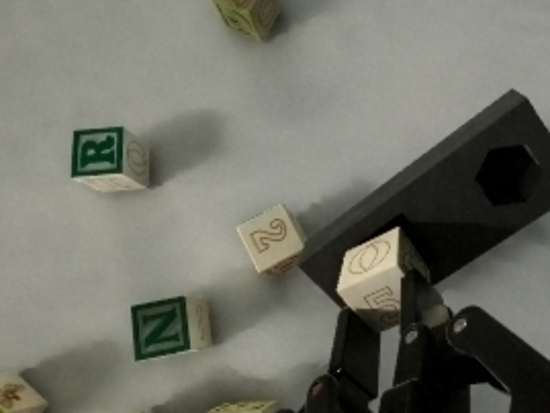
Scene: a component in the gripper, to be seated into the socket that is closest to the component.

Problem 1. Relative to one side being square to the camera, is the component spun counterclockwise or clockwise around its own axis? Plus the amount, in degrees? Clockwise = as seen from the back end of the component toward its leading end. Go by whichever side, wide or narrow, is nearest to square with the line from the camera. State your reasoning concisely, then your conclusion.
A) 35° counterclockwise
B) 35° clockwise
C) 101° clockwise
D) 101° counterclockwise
Across its leading end, its midline runs from [361, 273] to [415, 248]
Square to the camera, that would run from [356, 258] to [419, 264]
So it's rolled about 35° counterclockwise
=> A
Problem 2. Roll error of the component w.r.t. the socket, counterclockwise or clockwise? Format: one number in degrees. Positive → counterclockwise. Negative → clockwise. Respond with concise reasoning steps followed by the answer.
Across its leading end, its midline runs from [361, 273] to [415, 248]
Matched to the socket, that would run from [364, 276] to [413, 245]
So it's rolled about 8° clockwise
=> -8
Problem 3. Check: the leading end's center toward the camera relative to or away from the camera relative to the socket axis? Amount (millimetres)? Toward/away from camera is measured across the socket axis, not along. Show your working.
Leading end at [388, 261], socket at [395, 254]
Gap along the axis ≈ 3.1 mm
Pushed straight in, it lands at [388, 258]
Its miss has a component of 3.7 px away from the camera
Scale that way ≈ 1.77 px/mm
Offset = 3.7 / 1.77 = 2.1 mm
=> Away, 2.1 mm
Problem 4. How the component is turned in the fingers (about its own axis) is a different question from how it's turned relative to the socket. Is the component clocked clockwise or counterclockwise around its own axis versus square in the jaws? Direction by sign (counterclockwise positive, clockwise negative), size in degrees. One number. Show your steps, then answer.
Across its leading end, its midline runs from [361, 273] to [415, 248]
Square in the fingers, that would run from [363, 276] to [413, 245]
So it's rolled about 7° clockwise
=> -7
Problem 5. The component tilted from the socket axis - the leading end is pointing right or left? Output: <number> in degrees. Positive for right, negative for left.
3
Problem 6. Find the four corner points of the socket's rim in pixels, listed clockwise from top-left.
[348, 250], [401, 212], [441, 258], [389, 293]
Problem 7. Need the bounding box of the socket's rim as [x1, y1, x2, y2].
[348, 212, 441, 293]
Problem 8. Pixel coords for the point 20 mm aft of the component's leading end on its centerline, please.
[385, 287]
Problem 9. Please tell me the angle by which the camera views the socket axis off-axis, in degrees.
29°
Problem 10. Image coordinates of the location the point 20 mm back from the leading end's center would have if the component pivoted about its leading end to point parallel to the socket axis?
[387, 284]
